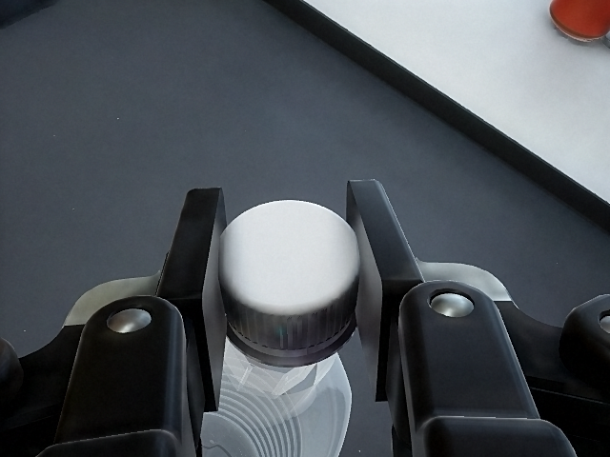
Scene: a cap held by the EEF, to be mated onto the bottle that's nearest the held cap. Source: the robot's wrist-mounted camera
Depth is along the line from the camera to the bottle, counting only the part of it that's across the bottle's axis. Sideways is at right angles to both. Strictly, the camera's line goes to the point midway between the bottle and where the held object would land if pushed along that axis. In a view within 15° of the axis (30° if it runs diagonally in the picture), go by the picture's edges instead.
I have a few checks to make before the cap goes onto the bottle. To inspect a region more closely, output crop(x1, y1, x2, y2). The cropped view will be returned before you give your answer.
crop(170, 210, 410, 450)
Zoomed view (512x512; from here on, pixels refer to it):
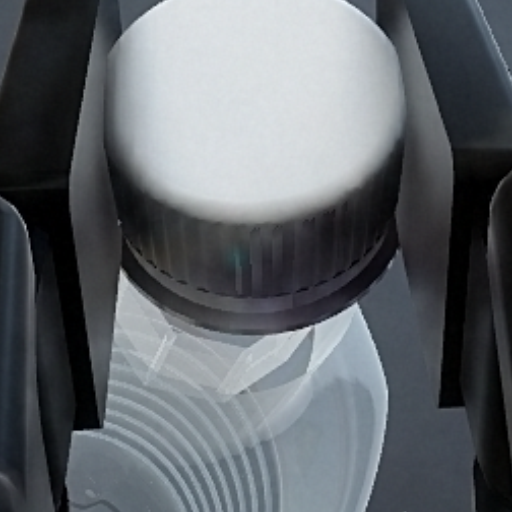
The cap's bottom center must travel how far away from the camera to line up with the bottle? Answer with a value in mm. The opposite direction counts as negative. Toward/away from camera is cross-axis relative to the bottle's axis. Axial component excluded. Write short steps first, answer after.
Bottom at (256, 200), bottle at (226, 255)
Gap along the axis ≈ 11.8 mm
Pushed straight on, it lands at (229, 252)
Its miss has a component of 4.6 px farther from the camera
Scale that way ≈ 9.34 px/mm
Offset = 4.6 / 9.34 = 0.5 mm
Final answer: -0.5
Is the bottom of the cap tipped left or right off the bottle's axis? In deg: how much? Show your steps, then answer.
Bottom at (256, 200)
10 mm back along its center line: (253, 132)
If it were straight, that would be at (282, 149)
The difference has a component of 33.4 px left
At about 11.91 px/mm, that's 33.4 / 11.91 = 2.8 mm
Its back end leans asin(2.8 / 10) = 16° that way, so its bottom points right
Final answer: 16° right
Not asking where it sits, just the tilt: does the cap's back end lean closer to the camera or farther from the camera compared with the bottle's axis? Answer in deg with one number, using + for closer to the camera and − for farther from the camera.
-3
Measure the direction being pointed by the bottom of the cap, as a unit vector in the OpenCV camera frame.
[0.00, 0.67, 0.74]
